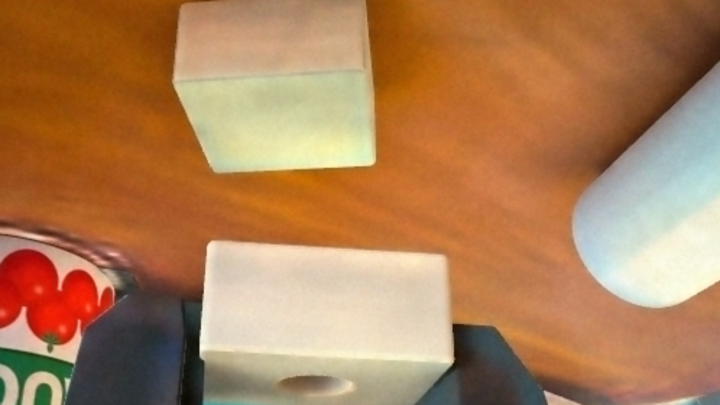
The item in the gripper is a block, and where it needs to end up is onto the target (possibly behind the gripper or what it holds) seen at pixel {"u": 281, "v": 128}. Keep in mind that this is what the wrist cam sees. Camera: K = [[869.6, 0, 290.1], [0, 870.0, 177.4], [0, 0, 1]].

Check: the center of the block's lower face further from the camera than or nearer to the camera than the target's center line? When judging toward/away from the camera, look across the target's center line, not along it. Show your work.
Leading end at (317, 285), target at (281, 128)
Gap along the axis ≈ 28.7 mm
Pushed straight on, it lands at (317, 114)
Its miss has a component of 14.9 px nearer to the camera
Scale that way ≈ 3.24 px/mm
Offset = 14.9 / 3.24 = 4.6 mm
=> nearer
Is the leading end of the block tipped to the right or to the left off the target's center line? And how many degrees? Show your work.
Leading end at (317, 285)
10 mm back along its center line: (316, 353)
If it were straight, that would be at (316, 353)
The difference has a component of 0.7 px to the left
At about 7.26 px/mm, that's 0.7 / 7.26 = 0.1 mm
Its tail end leans asin(0.1 / 10) = 1° that way, so its leading end points to the right
=> 1 deg right
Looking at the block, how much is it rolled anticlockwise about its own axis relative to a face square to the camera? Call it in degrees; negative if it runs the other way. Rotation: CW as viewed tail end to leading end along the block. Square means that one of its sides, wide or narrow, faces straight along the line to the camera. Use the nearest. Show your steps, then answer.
Across its leading end, its midline runs from (207, 278) to (424, 291)
Square to the camera, that would run from (208, 283) to (426, 287)
So it's rolled about 6° clockwise
=> -6
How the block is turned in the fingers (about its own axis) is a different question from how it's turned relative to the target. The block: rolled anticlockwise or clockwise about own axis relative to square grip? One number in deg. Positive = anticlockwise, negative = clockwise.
3
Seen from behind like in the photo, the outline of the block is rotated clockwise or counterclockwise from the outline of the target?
clockwise
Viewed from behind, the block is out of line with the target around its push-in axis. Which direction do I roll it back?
Counterclockwise
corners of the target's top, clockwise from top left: (169, 82), (367, 70), (377, 167), (211, 175)
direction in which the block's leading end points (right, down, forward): [0.03, -0.89, 0.46]
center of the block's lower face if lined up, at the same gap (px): (277, 295)
